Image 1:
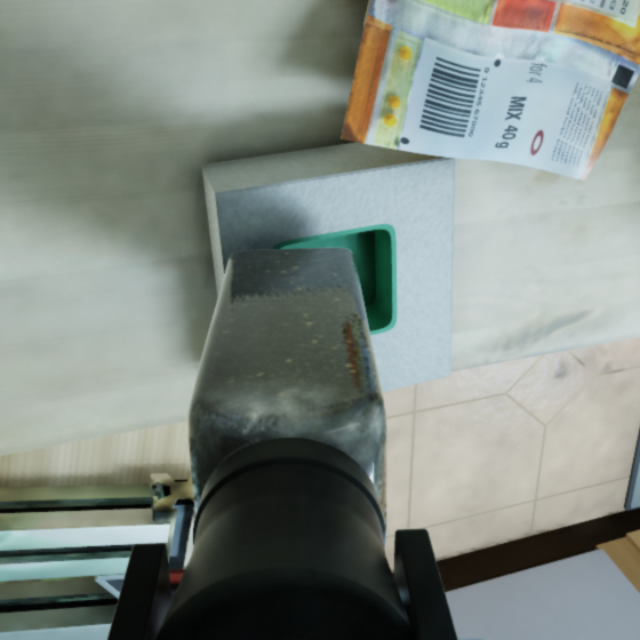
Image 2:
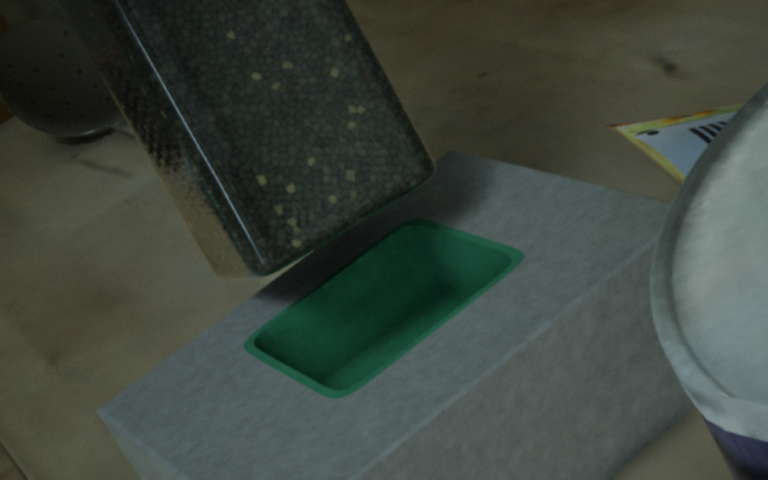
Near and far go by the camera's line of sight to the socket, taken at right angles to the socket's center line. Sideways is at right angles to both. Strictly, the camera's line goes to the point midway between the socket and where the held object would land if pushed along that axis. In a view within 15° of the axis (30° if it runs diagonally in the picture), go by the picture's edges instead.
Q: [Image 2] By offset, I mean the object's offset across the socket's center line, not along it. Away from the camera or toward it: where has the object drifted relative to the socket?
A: Away from it
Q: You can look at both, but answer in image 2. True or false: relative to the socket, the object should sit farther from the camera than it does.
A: False
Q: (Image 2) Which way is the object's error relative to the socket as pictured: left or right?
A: Left
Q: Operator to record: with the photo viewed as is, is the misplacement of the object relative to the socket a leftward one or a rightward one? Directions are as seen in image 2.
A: Leftward
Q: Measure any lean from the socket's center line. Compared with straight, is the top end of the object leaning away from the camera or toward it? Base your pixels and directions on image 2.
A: Away
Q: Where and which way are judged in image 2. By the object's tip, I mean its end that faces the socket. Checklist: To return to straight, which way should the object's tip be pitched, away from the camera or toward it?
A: The tip should be pitched 16° away from the camera.
